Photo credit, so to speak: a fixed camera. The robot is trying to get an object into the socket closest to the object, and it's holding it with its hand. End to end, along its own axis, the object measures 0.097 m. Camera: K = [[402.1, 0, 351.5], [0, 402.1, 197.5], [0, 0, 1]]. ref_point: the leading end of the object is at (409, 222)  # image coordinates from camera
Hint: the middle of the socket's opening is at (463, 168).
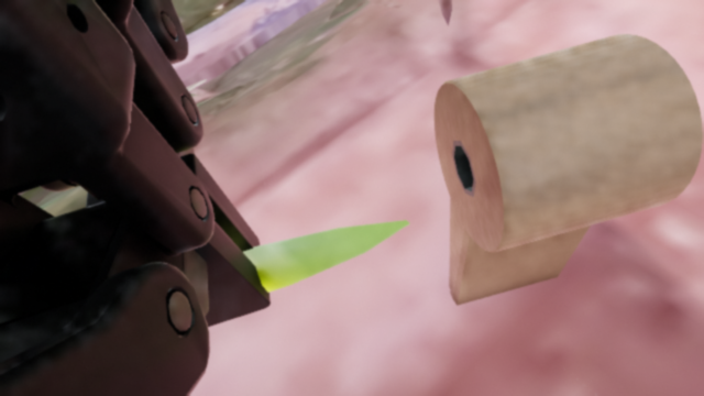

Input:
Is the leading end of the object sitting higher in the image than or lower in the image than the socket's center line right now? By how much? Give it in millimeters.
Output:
9.1 mm lower

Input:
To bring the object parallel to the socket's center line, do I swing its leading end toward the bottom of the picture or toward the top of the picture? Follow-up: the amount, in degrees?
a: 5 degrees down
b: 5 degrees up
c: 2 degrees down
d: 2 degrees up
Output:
c

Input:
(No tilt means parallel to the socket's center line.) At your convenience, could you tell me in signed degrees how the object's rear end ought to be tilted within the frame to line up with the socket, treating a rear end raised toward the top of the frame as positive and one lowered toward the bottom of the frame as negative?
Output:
+2°

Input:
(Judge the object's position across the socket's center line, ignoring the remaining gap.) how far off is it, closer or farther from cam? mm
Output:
closer, 1.9 mm

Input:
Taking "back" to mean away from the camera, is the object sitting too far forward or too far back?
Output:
too far forward

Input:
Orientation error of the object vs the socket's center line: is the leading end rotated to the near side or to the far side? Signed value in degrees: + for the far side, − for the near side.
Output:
-1
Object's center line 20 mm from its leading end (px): (330, 246)
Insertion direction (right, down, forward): [0.96, -0.27, 0.02]
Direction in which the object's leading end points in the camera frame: [0.95, -0.30, 0.01]
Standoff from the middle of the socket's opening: 16.9 mm
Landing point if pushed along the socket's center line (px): (476, 203)
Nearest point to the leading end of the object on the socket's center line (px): (398, 186)
